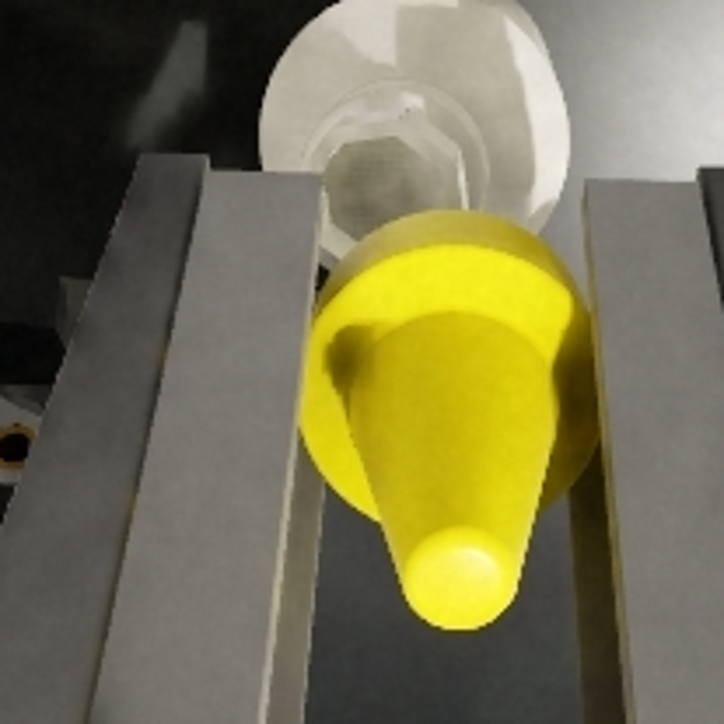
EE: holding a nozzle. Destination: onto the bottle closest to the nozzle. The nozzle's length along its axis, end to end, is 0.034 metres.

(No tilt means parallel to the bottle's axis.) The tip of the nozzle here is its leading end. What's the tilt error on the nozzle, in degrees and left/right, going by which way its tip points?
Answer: 4° left
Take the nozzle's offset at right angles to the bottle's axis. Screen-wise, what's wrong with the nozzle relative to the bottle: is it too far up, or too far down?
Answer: It's too far down on the screen.
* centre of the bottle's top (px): [377, 206]
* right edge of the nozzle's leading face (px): [589, 341]
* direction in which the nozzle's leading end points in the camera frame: [-0.03, -0.29, 0.96]
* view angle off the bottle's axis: 13°
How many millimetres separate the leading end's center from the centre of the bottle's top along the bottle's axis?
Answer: Hard to tell when looking along the axis: probably 15 to 26 mm. A look from the side would help.
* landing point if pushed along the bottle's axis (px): [461, 274]
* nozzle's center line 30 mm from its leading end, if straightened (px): [419, 535]
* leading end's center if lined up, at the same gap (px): [348, 260]
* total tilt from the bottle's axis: 4°
